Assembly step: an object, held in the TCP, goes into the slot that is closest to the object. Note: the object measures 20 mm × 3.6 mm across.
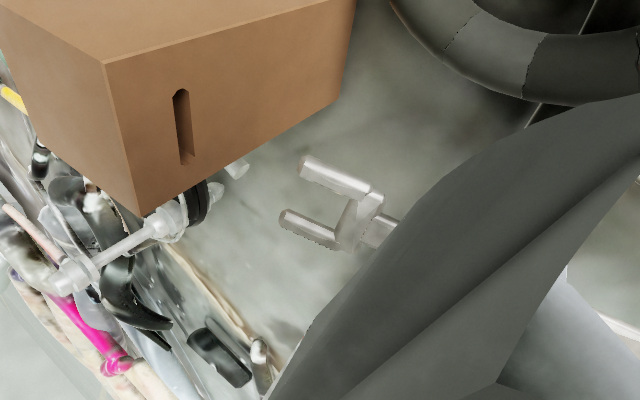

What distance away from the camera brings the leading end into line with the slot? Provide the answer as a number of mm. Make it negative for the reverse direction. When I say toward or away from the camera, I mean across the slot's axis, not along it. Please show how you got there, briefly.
Leading end at x=289, y=190, slot at x=184, y=129
Gap along the axis ≈ 30.2 mm
Pushed straight in, it lands at x=192, y=132
Its miss has a component of 8.1 px away from the camera
Scale that way ≈ 2.93 px/mm
Offset = 8.1 / 2.93 = 2.8 mm
Final answer: -2.8
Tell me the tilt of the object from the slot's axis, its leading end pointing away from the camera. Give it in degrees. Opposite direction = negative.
-19
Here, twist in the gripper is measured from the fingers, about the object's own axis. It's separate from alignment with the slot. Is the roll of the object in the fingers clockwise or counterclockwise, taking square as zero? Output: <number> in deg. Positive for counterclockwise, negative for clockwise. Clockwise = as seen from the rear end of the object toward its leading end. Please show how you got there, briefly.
Across its leading end, its midline runs from x=277, y=223 to x=302, y=153
Square in the fingers, that would run from x=280, y=218 to x=299, y=158
So it's rolled about 11° clockwise
Final answer: -11
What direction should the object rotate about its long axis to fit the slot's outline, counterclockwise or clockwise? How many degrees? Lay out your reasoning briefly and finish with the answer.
Across its leading end, its midline runs from x=277, y=223 to x=302, y=153
Matched to the slot, that would run from x=279, y=219 to x=300, y=157
So it's rolled about 8° clockwise
Final answer: counterclockwise, 8 degrees
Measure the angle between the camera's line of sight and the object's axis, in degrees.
84 degrees
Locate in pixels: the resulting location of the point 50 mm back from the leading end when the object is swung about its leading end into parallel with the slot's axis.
x=516, y=326
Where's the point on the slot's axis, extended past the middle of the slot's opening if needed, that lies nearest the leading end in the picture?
x=283, y=189
